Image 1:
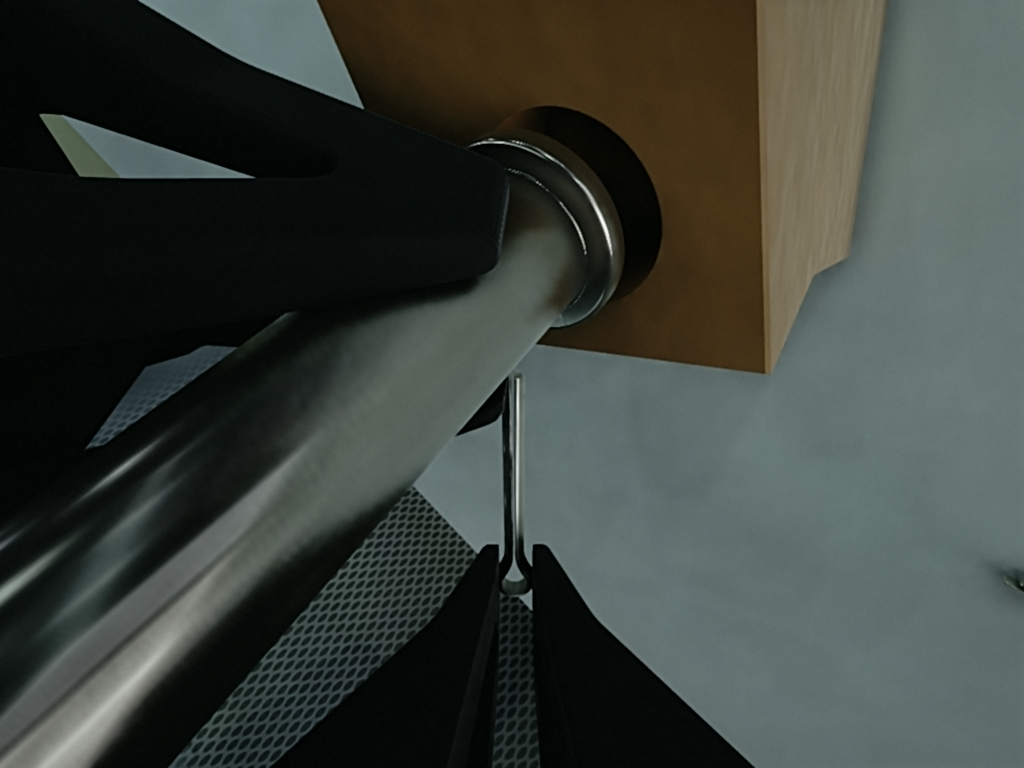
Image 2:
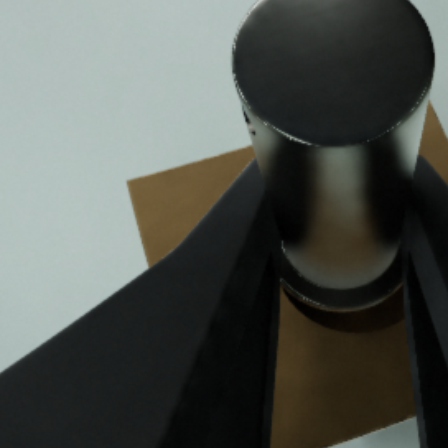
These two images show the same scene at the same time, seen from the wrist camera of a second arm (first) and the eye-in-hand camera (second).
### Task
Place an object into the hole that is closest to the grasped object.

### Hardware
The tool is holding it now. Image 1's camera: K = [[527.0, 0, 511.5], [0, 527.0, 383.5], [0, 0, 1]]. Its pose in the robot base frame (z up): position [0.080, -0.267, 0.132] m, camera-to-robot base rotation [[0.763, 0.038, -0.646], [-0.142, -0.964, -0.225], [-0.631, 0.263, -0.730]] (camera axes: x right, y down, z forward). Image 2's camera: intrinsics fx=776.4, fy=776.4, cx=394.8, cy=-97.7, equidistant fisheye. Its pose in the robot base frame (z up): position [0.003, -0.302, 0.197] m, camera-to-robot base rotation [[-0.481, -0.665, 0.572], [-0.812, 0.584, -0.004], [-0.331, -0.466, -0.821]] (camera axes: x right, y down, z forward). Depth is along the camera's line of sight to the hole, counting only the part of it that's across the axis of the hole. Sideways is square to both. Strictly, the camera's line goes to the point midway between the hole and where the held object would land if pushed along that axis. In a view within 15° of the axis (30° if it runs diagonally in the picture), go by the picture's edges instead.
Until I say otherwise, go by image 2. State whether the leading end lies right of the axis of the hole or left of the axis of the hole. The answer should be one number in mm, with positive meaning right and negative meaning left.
-2.5
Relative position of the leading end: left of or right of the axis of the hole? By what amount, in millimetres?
left, 2.5 mm
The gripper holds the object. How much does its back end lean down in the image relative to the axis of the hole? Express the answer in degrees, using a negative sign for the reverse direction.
0
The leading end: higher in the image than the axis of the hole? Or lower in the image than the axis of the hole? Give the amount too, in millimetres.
higher, 0.4 mm
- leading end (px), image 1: x=532, y=232
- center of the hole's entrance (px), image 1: x=561, y=217
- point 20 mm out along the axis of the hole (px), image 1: x=477, y=297
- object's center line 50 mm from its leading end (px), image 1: x=176, y=560
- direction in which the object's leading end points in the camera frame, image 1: [0.54, -0.64, 0.55]
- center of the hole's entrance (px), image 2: x=356, y=253
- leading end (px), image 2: x=341, y=239
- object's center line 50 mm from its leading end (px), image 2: x=335, y=115
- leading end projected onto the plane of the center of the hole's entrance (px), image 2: x=341, y=251
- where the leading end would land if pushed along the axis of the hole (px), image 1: x=565, y=201
